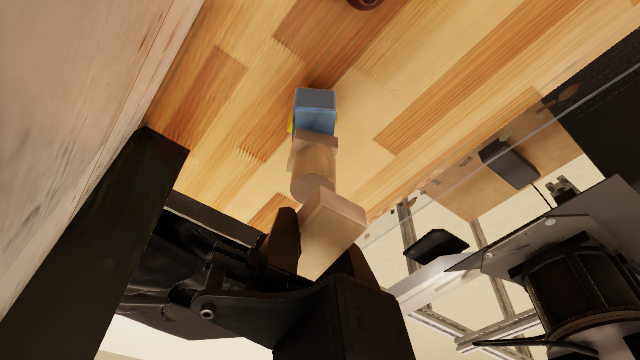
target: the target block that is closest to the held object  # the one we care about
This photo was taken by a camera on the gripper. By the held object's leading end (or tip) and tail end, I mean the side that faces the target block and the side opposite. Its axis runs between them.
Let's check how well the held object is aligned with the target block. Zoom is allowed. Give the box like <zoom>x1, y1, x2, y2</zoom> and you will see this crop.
<zoom>230, 150, 400, 320</zoom>
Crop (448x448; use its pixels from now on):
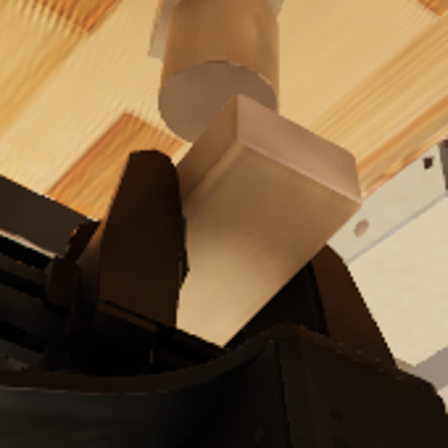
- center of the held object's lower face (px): (212, 217)
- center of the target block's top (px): (218, 108)
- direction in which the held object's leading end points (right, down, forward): [0.00, -0.58, 0.81]
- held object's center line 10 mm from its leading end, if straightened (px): (210, 256)
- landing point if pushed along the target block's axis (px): (219, 96)
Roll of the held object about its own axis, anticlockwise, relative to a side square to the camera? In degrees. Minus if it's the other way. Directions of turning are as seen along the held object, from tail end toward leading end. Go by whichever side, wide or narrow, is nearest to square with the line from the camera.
-31
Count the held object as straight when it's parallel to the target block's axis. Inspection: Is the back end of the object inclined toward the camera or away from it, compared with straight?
The back end is inclined 7° toward the camera.
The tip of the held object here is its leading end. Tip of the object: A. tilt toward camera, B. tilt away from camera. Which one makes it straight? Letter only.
A
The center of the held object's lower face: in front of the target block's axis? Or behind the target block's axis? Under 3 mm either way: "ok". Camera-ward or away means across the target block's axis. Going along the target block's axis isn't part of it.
in front
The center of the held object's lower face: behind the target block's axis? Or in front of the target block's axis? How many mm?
3.8 mm in front
